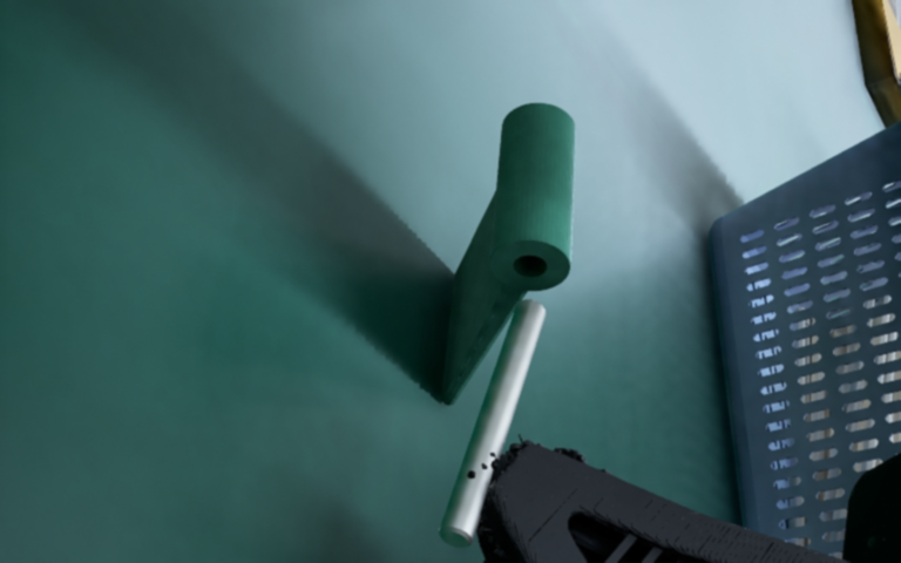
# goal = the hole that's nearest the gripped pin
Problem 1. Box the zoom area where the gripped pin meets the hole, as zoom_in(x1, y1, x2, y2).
zoom_in(430, 110, 700, 380)
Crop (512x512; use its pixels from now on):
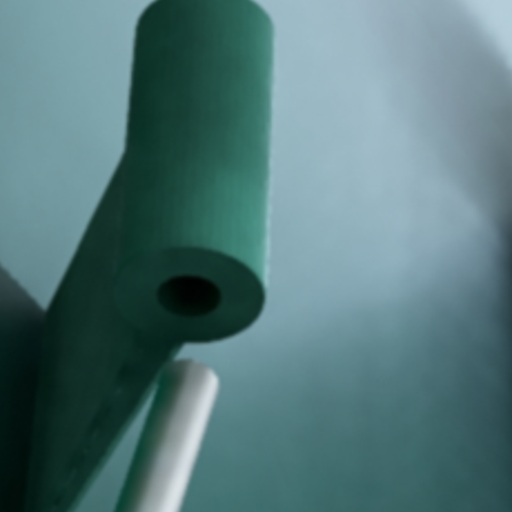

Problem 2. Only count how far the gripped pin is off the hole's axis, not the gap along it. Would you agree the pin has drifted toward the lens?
No

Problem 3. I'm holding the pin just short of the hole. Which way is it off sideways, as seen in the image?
Right.

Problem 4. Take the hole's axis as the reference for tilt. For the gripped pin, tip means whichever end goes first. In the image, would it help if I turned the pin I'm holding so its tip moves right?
No

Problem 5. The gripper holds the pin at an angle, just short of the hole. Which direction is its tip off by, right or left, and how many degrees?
Right, 11.4 degrees
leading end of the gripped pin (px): (192, 375)
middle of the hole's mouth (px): (189, 296)
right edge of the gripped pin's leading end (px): (220, 381)
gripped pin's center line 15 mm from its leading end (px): (156, 482)
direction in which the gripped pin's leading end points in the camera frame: [0.28, -0.72, 0.64]
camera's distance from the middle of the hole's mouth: 25.7 cm
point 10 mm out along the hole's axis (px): (184, 370)
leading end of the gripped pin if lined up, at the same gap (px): (185, 351)
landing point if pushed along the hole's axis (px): (195, 320)
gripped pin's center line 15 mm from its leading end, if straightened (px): (184, 491)
